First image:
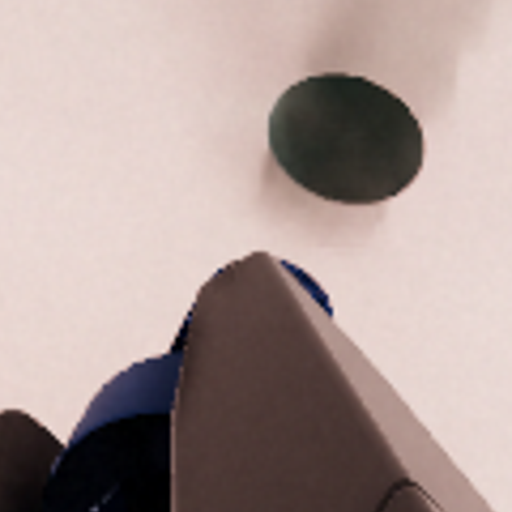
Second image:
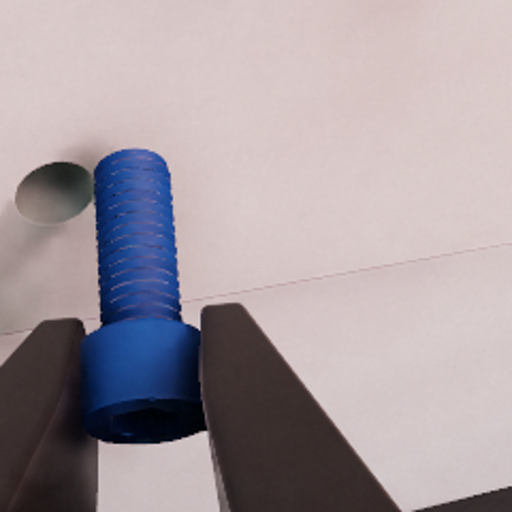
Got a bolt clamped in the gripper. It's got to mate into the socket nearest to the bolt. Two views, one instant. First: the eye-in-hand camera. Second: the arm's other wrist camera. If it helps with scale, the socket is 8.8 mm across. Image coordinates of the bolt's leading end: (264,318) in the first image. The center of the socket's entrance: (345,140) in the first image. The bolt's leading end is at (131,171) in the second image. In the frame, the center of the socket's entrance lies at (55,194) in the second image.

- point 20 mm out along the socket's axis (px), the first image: (259,366)
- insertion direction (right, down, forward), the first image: [0.23, -0.41, 0.88]
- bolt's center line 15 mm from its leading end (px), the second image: (139,296)
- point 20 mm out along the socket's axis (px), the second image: (101,324)
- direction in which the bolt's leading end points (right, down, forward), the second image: [-0.06, -0.90, 0.43]
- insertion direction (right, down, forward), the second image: [-0.29, -0.73, 0.61]
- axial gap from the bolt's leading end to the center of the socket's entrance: 5.8 mm
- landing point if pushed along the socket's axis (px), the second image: (117,137)
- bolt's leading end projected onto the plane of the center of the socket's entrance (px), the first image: (288,256)
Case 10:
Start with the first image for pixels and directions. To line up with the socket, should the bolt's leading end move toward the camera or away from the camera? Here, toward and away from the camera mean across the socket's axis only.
toward
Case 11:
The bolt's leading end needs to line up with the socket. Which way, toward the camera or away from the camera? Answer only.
toward
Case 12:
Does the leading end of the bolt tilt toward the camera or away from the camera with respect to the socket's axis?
away
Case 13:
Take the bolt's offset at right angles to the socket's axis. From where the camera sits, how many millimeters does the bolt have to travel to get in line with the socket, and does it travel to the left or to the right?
0.7 mm, to the right
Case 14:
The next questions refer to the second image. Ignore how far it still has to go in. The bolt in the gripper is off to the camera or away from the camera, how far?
To the camera, 4.5 mm.
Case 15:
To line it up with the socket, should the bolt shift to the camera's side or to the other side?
the other side
